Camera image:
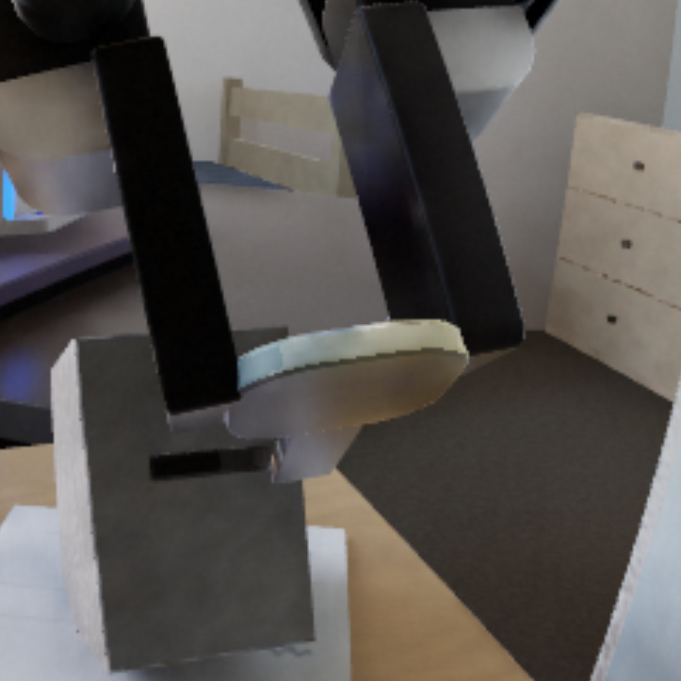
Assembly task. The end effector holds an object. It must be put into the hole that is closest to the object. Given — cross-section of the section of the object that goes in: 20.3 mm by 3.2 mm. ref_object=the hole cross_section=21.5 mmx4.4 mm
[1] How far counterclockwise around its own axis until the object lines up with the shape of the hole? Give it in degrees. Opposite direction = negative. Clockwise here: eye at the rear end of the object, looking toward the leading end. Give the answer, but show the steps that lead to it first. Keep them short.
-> Across its leading end, its midline runs from (271, 474) to (329, 464)
Matched to the hole, that would run from (270, 472) to (329, 466)
So it's rolled about 3° counterclockwise
Answer: -3

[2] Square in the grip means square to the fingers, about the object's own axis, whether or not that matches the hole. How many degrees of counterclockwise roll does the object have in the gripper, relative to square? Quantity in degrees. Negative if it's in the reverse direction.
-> -3

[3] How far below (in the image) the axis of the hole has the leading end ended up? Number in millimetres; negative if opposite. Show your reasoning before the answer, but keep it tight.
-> Leading end at (300, 469), hole at (211, 462)
Gap along the axis ≈ 27.1 mm
Pushed straight in, it lands at (243, 470)
Its miss has a component of 9.2 px down in the image
Scale that way ≈ 5.8 px/mm
Offset = 9.2 / 5.8 = 1.6 mm
Answer: +1.6

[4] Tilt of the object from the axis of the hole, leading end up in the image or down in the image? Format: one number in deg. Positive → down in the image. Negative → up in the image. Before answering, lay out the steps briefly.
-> Leading end at (300, 469)
50 mm back along its center line: (351, 355)
If it were straight, that would be at (497, 467)
The difference has a component of 113.6 px up in the image
At about 11.17 px/mm, that's 113.6 / 11.17 = 10.2 mm
Its rear end leans asin(10.2 / 50) = 12° that way, so its leading end points down in the image
Answer: +12

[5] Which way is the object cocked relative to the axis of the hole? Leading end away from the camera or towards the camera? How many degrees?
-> 16° away

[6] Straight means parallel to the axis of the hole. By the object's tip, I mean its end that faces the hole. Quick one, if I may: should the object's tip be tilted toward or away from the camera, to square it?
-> Toward

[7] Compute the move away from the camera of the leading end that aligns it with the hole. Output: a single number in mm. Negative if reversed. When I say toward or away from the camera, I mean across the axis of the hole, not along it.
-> -5.7

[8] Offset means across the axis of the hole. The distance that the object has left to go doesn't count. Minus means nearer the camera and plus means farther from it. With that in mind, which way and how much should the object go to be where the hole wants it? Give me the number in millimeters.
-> -5.7 mm
